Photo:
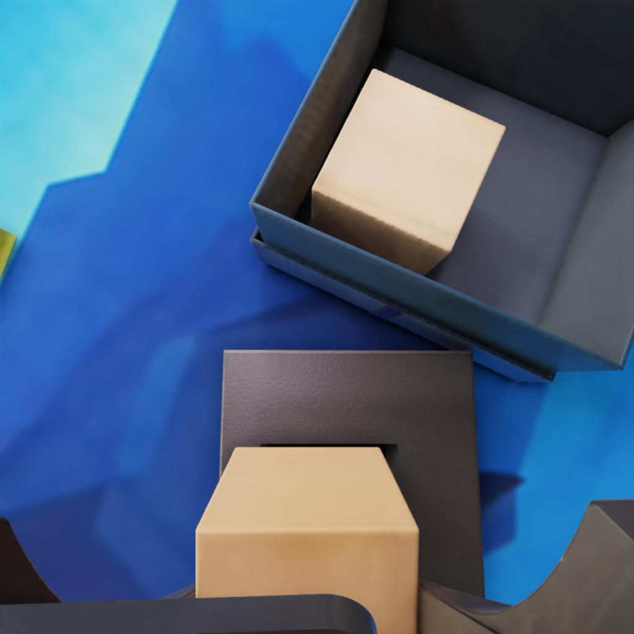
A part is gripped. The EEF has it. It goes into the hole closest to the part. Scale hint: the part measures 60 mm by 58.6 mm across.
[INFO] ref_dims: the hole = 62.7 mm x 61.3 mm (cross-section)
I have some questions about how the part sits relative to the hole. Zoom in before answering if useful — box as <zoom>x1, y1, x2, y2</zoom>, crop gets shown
<zoom>150, 324, 460, 634</zoom>
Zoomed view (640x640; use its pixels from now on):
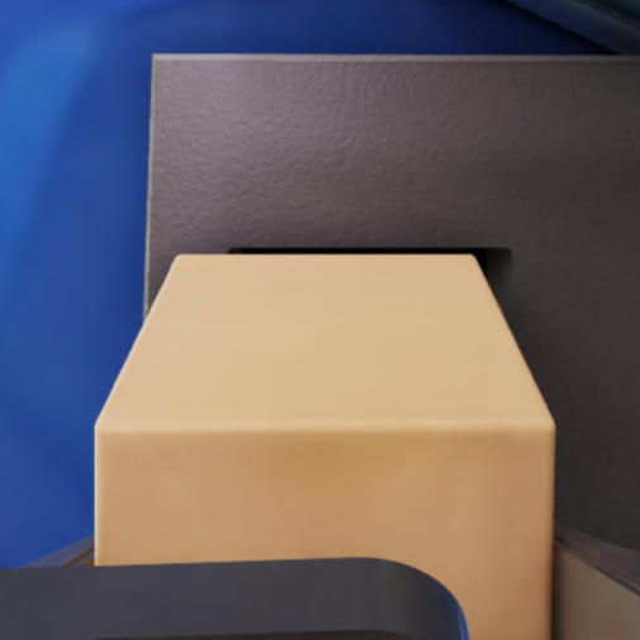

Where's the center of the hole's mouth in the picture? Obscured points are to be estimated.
[370, 401]

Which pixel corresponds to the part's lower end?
[325, 402]

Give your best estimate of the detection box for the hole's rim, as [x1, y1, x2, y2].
[220, 247, 519, 564]

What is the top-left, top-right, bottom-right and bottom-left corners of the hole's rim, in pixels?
[227, 247], [512, 247], [519, 562], [220, 564]

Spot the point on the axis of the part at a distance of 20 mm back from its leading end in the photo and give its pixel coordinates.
[325, 463]

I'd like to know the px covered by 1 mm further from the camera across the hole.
5.0

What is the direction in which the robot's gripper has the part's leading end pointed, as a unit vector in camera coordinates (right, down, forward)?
[-0.02, -0.05, 1.00]

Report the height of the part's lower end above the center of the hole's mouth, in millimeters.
11.0

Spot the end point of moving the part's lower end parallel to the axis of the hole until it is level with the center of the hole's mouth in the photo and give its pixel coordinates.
[325, 384]

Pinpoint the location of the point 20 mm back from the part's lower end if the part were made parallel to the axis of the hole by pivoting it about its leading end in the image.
[324, 441]

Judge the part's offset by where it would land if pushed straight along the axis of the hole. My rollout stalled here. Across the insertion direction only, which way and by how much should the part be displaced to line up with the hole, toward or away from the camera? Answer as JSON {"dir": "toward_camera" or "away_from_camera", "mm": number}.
{"dir": "away_from_camera", "mm": 4.1}

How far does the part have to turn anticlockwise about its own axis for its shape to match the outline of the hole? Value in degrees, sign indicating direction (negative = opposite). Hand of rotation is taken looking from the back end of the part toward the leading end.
0

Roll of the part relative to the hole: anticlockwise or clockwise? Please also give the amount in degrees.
0°

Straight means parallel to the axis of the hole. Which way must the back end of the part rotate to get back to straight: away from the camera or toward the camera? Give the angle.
Toward the camera, 11°

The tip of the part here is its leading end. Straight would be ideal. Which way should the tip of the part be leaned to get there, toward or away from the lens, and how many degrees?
Away from the lens, 11°

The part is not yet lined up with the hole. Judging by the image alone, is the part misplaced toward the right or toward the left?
Toward the left

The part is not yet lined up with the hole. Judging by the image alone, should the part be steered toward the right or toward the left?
Toward the right
